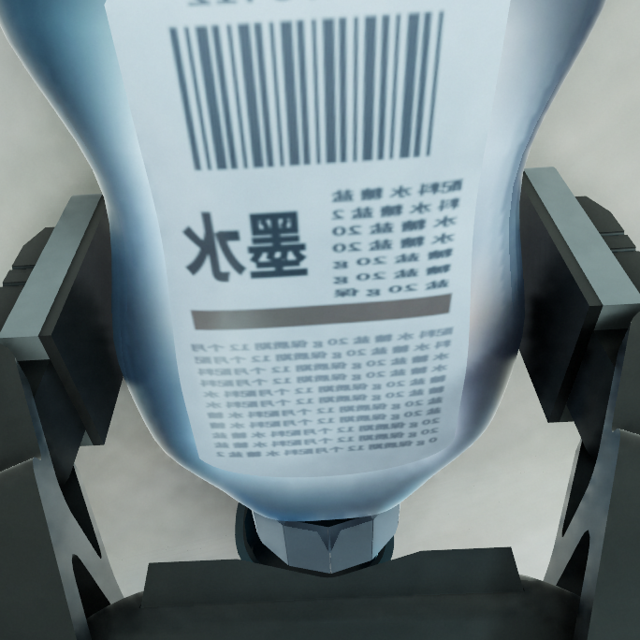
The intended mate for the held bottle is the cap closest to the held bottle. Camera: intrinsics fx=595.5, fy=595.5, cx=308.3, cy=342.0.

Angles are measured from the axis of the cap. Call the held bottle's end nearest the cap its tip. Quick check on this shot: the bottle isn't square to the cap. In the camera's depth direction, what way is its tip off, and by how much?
Away from the camera, 6°

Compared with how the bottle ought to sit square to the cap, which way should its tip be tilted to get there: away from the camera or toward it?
Toward it

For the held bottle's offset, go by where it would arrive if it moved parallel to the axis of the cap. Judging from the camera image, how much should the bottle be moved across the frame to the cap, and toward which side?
2.0 mm toward the left

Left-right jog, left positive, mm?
2.0 mm

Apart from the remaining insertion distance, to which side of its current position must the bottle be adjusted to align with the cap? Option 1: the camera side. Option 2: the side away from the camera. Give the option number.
2

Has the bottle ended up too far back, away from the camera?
No

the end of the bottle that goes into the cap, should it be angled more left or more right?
left

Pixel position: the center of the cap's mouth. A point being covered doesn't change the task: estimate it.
[314, 522]

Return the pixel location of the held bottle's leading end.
[325, 501]

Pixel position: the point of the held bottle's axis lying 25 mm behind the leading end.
[322, 432]

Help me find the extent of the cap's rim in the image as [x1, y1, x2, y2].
[244, 470, 383, 585]

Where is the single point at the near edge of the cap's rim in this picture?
[307, 586]

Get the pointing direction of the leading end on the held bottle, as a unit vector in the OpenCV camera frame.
[0.04, 0.74, 0.67]

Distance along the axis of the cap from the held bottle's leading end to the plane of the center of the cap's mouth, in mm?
12.5 mm

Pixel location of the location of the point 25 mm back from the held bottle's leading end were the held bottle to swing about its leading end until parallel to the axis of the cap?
[334, 424]
